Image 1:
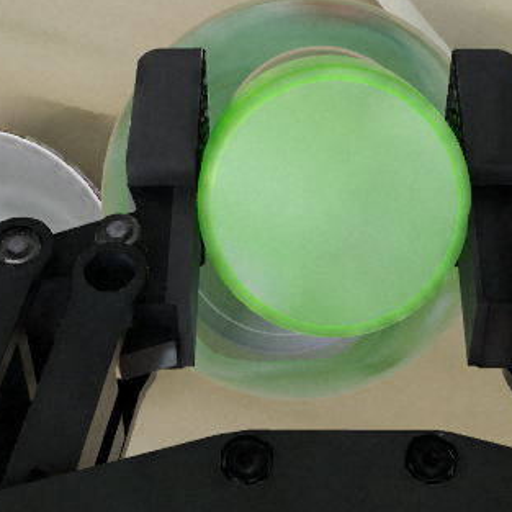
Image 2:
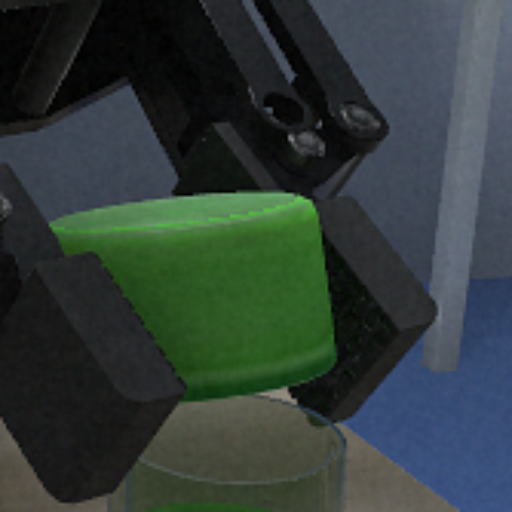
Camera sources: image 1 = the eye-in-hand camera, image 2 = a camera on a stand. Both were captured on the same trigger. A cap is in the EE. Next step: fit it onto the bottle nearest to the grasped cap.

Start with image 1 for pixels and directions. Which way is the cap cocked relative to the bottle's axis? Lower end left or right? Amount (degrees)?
right, 1.1°
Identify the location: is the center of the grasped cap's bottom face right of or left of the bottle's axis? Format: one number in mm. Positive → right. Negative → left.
0.6
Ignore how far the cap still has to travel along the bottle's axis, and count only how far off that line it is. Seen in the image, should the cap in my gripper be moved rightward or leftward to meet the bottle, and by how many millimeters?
Leftward, 0.6 mm
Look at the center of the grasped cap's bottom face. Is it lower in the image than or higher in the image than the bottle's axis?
lower
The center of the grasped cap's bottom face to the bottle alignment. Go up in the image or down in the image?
up
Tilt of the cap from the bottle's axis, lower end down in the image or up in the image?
up
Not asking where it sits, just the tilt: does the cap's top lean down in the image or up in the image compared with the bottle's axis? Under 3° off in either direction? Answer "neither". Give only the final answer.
down
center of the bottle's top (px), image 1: (321, 143)
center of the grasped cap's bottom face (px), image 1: (328, 181)
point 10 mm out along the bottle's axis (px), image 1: (324, 130)
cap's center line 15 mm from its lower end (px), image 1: (330, 197)
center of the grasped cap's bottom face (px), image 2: (192, 373)
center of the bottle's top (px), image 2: (228, 436)
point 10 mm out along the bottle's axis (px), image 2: (234, 350)
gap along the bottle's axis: 5.7 mm
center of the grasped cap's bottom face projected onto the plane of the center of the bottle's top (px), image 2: (189, 420)
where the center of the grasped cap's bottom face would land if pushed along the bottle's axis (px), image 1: (326, 187)
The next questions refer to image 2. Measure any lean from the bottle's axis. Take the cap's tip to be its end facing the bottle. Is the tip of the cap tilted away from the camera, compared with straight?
No
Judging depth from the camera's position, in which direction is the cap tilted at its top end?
Away from the camera's position
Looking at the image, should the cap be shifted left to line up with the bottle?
No
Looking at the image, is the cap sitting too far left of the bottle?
Yes
